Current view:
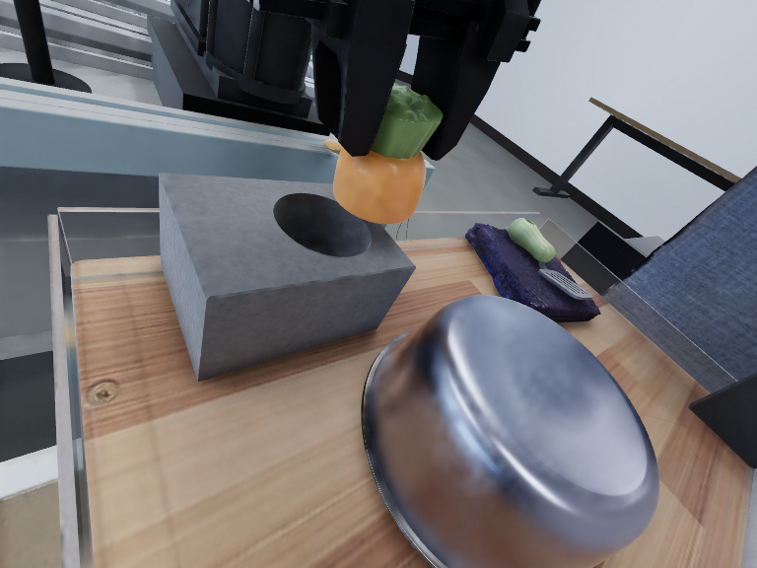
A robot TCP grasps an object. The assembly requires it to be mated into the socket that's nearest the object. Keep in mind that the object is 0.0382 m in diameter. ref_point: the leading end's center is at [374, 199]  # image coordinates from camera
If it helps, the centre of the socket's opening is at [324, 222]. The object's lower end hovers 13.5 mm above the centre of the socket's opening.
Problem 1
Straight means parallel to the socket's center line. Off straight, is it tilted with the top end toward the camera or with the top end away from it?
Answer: Top toward
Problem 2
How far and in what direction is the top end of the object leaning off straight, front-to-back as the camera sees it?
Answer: 6° toward the camera
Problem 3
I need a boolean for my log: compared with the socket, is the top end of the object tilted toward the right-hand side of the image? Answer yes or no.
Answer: no
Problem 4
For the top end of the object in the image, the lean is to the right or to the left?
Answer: left
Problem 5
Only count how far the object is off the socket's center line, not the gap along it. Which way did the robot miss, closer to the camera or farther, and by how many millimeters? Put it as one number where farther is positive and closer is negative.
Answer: +13.0 mm
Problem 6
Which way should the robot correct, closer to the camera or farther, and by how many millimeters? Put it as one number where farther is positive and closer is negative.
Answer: -13.0 mm
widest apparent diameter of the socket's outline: 103 px
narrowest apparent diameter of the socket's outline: 54 px
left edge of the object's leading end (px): [333, 186]
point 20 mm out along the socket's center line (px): [339, 182]
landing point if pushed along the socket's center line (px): [363, 223]
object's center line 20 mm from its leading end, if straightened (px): [393, 157]
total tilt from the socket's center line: 11 degrees
